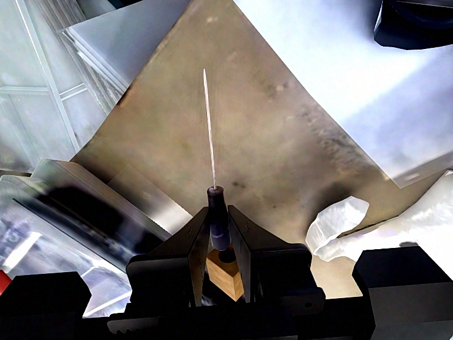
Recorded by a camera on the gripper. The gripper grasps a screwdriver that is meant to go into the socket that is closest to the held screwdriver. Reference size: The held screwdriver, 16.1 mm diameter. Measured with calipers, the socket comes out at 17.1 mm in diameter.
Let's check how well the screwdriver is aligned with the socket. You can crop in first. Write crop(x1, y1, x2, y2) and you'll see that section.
crop(160, 170, 270, 280)
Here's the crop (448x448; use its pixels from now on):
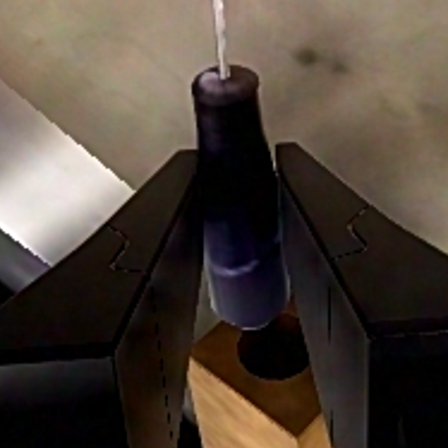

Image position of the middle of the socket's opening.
[277, 345]

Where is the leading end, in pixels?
[252, 311]

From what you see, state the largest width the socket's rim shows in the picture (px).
79 px

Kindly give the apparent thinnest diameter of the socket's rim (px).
65 px

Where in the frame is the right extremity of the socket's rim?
[316, 339]

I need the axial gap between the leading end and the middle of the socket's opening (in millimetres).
17.6 mm

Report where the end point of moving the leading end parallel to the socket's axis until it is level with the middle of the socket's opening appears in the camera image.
[260, 367]

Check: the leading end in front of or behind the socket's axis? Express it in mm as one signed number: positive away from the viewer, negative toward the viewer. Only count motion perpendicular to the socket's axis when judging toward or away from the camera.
-4.9

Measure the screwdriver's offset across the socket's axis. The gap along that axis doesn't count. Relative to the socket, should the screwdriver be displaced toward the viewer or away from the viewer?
Away from the viewer

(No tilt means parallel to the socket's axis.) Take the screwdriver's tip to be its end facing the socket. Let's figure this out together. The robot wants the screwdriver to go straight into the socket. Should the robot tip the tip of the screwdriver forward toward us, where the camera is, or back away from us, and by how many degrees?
Back away from us, 2 degrees.

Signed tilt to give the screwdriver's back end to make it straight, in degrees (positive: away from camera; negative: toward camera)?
-2°
